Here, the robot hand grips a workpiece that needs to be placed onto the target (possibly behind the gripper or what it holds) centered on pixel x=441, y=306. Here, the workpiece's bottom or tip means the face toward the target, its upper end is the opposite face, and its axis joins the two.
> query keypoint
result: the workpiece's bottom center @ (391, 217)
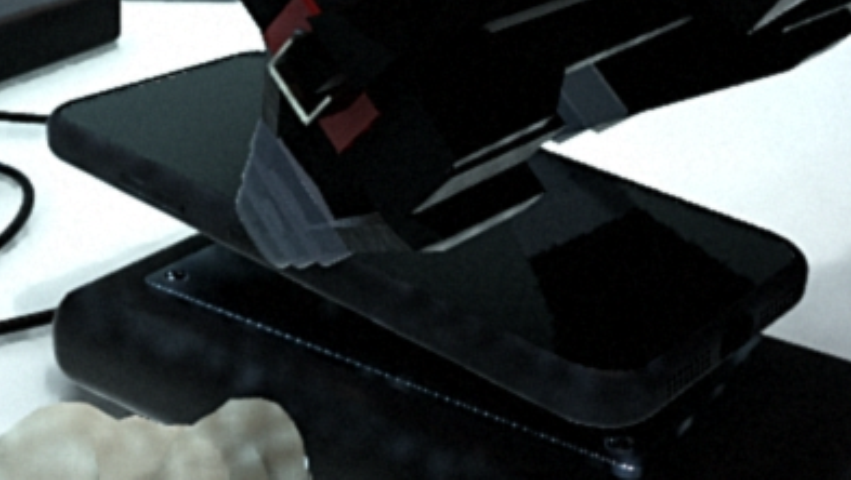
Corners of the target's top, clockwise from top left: (136, 279), (311, 194), (768, 334), (637, 473)
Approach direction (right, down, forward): [-0.02, 0.95, 0.31]
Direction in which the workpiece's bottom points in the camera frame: [-0.05, 0.93, 0.35]
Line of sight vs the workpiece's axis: 64 deg
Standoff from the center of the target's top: 13 mm
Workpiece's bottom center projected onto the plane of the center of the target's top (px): (389, 270)

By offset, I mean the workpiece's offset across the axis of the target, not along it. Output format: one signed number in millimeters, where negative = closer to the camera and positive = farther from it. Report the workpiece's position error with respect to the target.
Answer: 16

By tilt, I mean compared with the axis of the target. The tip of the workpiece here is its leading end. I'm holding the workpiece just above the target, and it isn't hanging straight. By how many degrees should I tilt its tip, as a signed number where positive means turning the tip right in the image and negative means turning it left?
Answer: 2°

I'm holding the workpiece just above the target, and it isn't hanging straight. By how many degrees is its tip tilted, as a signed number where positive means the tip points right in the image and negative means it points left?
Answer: -2°

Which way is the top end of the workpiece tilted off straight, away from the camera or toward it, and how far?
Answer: Toward the camera, 3 degrees

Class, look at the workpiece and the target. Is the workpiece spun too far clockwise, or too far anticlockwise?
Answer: clockwise

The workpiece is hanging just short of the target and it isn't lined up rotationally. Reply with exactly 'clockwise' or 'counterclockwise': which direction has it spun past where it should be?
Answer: clockwise

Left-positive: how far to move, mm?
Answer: -12 mm
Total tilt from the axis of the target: 3 deg
